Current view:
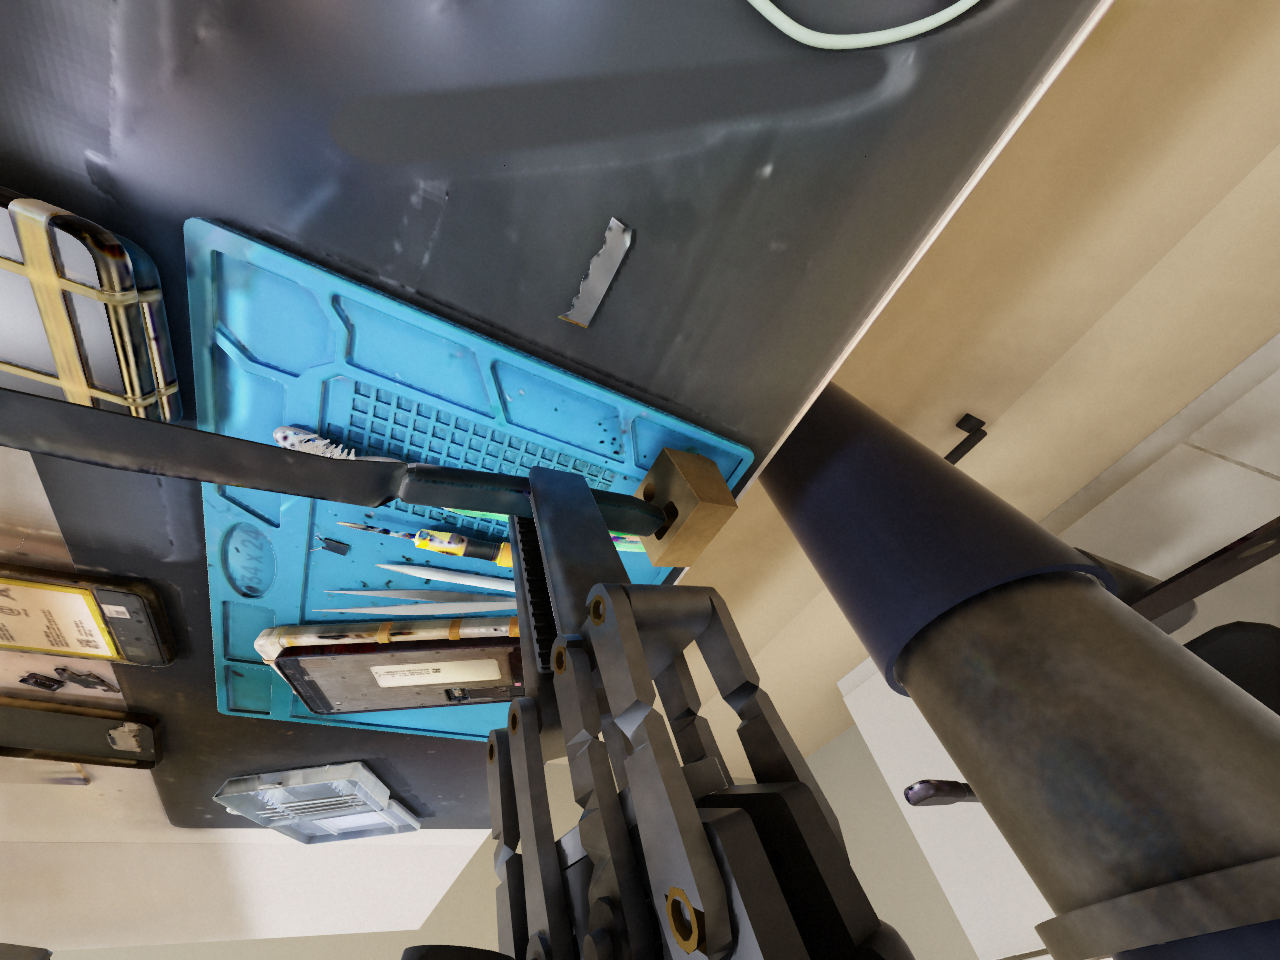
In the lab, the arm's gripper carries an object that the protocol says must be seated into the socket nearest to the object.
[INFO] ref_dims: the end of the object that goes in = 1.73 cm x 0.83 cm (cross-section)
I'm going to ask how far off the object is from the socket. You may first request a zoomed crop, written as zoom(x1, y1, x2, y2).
zoom(590, 470, 710, 590)
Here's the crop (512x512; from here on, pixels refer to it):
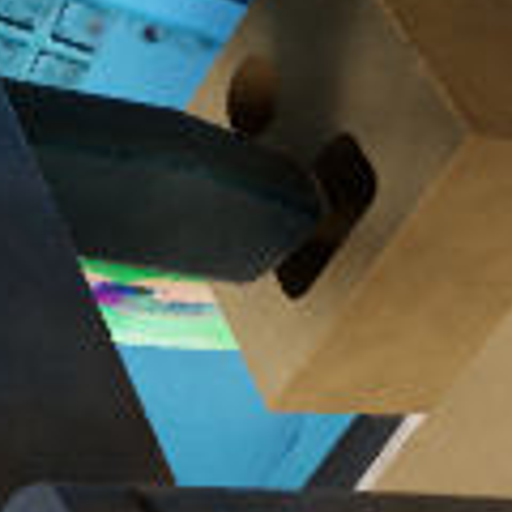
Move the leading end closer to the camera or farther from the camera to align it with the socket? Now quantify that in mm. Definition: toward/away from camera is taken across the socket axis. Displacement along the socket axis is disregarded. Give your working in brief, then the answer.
Leading end at x=301, y=216, socket at x=318, y=216
Gap along the axis ≈ 0.8 mm
Pushed straight in, it lands at x=307, y=217
Its miss has a component of 11.3 px farther from the camera
Scale that way ≈ 5.87 px/mm
Offset = 11.3 / 5.87 = 1.9 mm
=> 1.9 mm closer
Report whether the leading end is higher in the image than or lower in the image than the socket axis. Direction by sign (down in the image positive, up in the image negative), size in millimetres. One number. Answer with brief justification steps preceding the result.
Leading end at x=301, y=216, socket at x=318, y=216
Gap along the axis ≈ 0.8 mm
Pushed straight in, it lands at x=307, y=217
Its miss has a component of 1.9 px down in the image
Scale that way ≈ 9.41 px/mm
Offset = 1.9 / 9.41 = 0.2 mm
=> 0.2
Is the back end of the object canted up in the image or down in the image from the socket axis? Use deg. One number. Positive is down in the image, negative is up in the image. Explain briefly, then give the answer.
Leading end at x=301, y=216
20 mm back along its center line: x=142, y=190
If it were straight, that would be at x=145, y=200
The difference has a component of 9.8 px up in the image
At about 10.01 px/mm, that's 9.8 / 10.01 = 1.0 mm
Its back end leans asin(1.0 / 20) = 3° that way, so its leading end points down in the image
=> -3
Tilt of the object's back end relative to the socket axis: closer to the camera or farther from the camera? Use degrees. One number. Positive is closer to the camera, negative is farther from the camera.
-2
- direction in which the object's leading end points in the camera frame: [0.83, 0.19, 0.53]
